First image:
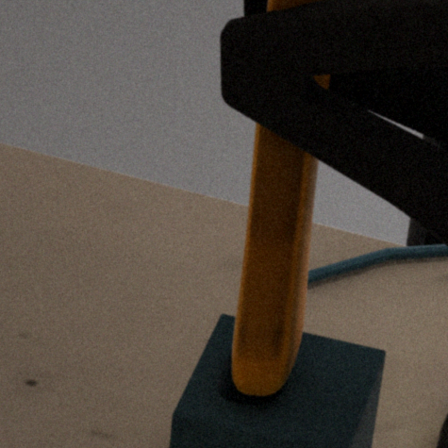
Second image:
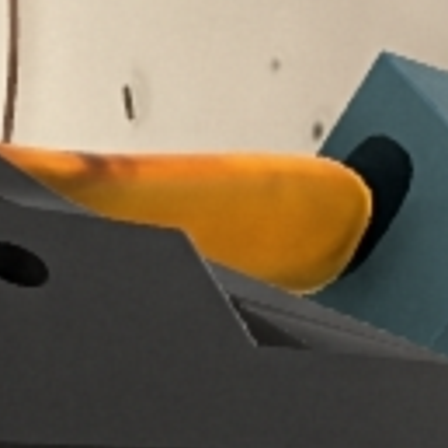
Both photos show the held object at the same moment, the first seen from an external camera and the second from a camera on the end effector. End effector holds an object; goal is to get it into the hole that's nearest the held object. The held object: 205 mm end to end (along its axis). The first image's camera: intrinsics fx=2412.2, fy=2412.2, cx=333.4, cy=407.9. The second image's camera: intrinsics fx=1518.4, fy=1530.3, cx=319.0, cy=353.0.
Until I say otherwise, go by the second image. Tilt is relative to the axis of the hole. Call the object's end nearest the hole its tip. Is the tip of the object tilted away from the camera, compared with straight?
No
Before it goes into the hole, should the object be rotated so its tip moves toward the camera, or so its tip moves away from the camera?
It should be rotated so its tip moves away from the camera.
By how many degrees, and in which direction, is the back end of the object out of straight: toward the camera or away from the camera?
1.8°, away from the camera
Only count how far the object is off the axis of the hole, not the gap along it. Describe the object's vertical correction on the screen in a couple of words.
Move it up
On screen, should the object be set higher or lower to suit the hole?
higher
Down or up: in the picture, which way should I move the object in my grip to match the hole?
up
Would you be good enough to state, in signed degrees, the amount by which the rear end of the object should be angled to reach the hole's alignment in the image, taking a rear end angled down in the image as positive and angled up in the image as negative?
-5.0°
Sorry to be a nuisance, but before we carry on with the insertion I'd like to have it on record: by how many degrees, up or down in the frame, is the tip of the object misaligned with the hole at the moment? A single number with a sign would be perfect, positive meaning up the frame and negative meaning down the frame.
+5.0°
